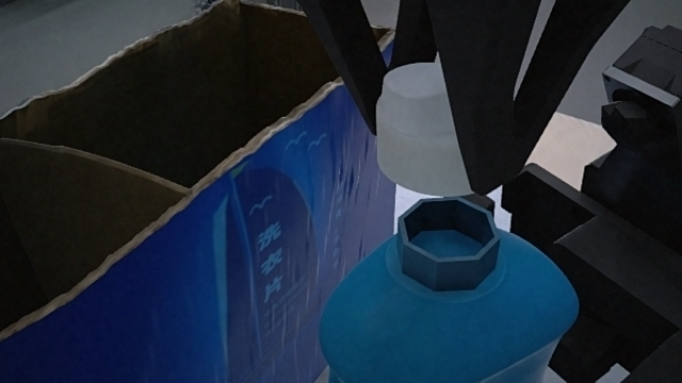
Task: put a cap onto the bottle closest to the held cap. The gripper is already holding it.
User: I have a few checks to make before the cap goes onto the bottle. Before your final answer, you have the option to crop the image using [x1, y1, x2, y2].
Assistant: [350, 70, 590, 310]
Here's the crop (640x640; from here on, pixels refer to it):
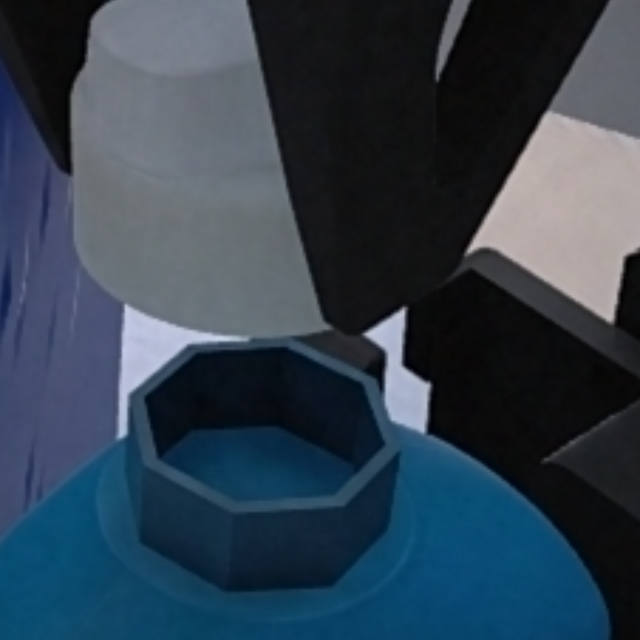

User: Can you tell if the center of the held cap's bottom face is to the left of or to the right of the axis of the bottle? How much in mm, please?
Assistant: Left, 3 mm

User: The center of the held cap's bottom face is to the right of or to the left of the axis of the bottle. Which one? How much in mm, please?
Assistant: Left, 3 mm

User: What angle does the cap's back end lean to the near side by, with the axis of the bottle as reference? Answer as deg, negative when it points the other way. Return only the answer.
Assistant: 0

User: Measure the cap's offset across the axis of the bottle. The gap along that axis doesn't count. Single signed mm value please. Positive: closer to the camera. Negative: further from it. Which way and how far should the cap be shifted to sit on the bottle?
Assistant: 3

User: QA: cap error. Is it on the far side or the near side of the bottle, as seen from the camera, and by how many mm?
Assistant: Far side, 3 mm

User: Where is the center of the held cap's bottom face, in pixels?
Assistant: [245, 231]

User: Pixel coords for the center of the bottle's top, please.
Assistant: [263, 420]

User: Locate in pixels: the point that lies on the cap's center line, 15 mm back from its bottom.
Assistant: [256, 89]

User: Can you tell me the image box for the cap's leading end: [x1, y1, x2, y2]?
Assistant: [74, 139, 420, 337]

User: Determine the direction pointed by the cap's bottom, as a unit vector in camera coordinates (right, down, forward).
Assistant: [0.02, 0.79, 0.61]

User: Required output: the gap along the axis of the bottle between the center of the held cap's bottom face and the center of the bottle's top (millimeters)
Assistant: 20 mm

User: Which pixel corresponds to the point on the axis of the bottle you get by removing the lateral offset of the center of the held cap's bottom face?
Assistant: [280, 254]

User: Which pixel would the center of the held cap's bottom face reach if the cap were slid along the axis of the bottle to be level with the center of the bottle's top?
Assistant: [230, 396]
